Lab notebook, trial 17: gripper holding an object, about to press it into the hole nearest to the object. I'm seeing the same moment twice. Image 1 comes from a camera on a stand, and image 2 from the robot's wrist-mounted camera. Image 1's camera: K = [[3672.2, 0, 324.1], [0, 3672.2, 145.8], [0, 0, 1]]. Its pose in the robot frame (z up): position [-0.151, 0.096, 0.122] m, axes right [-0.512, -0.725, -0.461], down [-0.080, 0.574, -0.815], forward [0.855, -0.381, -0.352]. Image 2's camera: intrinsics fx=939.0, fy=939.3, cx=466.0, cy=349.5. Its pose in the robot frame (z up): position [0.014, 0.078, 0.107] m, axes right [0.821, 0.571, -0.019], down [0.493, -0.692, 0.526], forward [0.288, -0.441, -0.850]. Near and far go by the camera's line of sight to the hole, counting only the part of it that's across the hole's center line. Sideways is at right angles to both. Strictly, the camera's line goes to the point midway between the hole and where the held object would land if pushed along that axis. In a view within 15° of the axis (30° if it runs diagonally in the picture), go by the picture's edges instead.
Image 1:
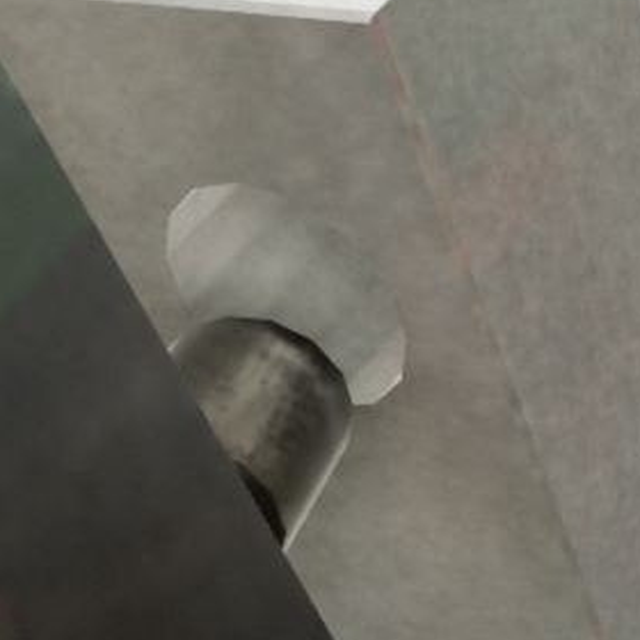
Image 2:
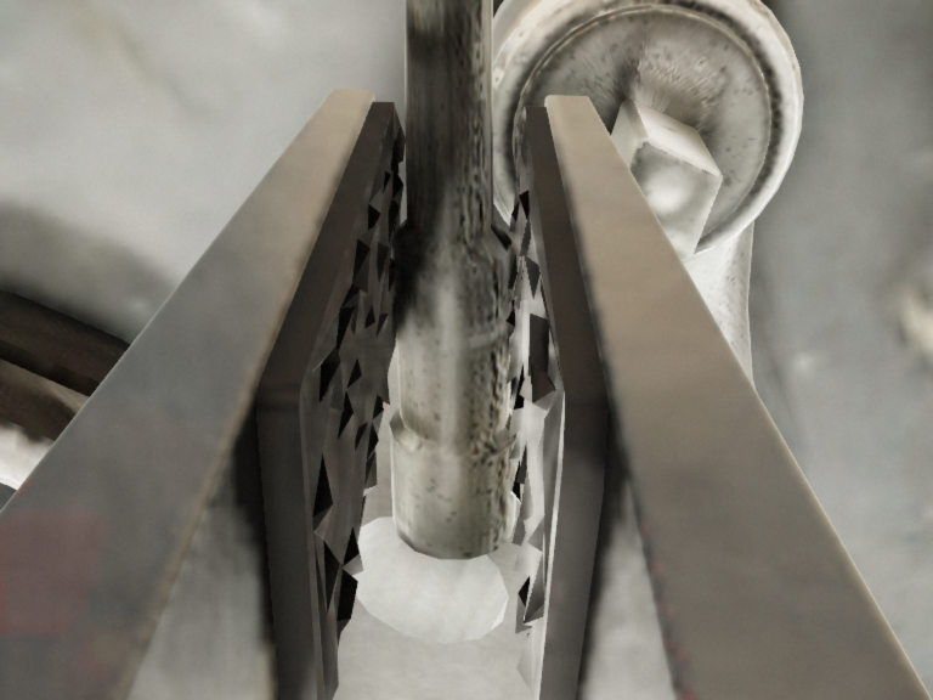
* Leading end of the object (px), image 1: x=255, y=397
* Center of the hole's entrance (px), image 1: x=283, y=296
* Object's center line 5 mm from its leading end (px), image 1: x=229, y=441
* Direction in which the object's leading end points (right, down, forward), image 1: [0.31, -0.50, 0.81]
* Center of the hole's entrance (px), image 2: x=426, y=575
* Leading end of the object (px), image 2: x=454, y=519
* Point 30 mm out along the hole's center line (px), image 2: x=524, y=360
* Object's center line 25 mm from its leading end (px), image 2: x=452, y=330
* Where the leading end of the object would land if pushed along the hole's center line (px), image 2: x=439, y=551
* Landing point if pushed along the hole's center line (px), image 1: x=300, y=349
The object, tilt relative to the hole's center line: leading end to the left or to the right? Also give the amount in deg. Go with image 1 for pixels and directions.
8° left
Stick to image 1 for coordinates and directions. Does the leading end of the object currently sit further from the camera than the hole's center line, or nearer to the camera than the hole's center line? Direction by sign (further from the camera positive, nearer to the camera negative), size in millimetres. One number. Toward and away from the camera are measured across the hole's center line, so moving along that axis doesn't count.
3.2
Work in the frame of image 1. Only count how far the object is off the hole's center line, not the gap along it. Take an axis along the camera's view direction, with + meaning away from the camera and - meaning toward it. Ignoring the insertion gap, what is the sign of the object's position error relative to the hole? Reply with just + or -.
+
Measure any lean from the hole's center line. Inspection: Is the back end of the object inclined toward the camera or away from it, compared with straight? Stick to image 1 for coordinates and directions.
The back end is inclined 18° toward the camera.
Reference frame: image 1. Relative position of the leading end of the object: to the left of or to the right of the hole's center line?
Right
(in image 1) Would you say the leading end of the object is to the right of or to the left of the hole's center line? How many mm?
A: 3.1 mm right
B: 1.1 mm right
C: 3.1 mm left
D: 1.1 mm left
A
